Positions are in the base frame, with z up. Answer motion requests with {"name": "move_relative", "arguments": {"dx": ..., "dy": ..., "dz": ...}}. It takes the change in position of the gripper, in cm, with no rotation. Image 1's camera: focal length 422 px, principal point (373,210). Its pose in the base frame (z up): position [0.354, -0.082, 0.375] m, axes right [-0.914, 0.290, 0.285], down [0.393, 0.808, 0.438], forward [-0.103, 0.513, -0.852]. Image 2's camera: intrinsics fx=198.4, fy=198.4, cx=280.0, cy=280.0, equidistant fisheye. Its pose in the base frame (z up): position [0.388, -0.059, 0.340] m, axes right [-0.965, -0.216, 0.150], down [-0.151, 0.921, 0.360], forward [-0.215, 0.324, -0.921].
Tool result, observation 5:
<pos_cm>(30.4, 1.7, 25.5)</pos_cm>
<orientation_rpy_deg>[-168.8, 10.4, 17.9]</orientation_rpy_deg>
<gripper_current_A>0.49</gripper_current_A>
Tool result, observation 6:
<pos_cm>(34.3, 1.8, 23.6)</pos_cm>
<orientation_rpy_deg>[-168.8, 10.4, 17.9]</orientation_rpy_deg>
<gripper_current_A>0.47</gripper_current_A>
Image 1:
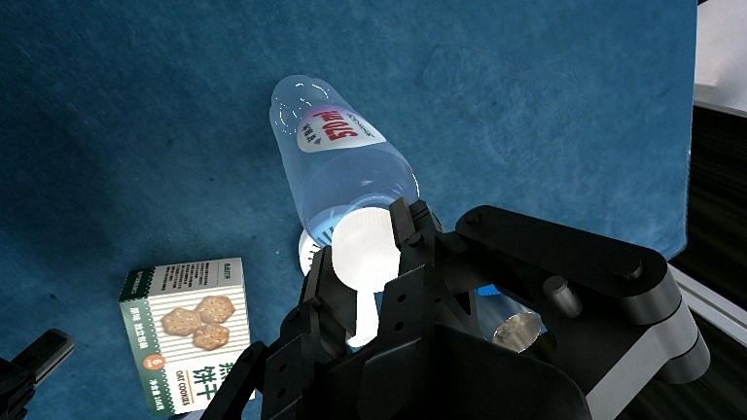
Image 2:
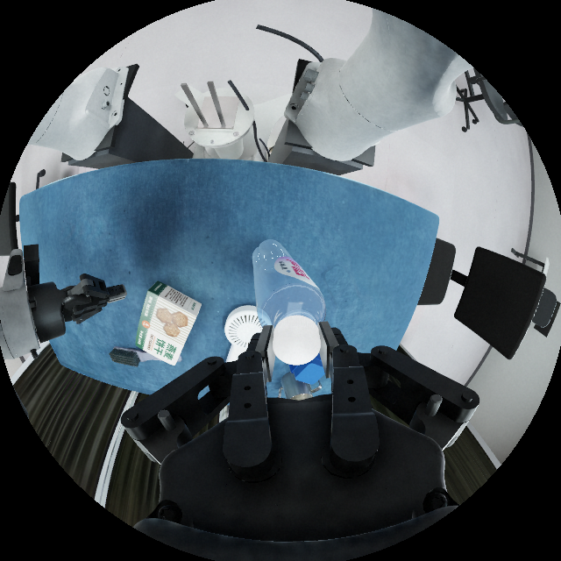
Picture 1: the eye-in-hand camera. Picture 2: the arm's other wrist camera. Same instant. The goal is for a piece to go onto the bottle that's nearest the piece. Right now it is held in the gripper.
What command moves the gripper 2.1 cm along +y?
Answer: {"name": "move_relative", "arguments": {"dx": 0.0, "dy": 2.1, "dz": 0.0}}

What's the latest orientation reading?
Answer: [-168.8, 10.4, 17.9]

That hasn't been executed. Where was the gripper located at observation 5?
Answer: (30.4, 1.7, 25.5)

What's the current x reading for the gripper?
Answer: 34.3
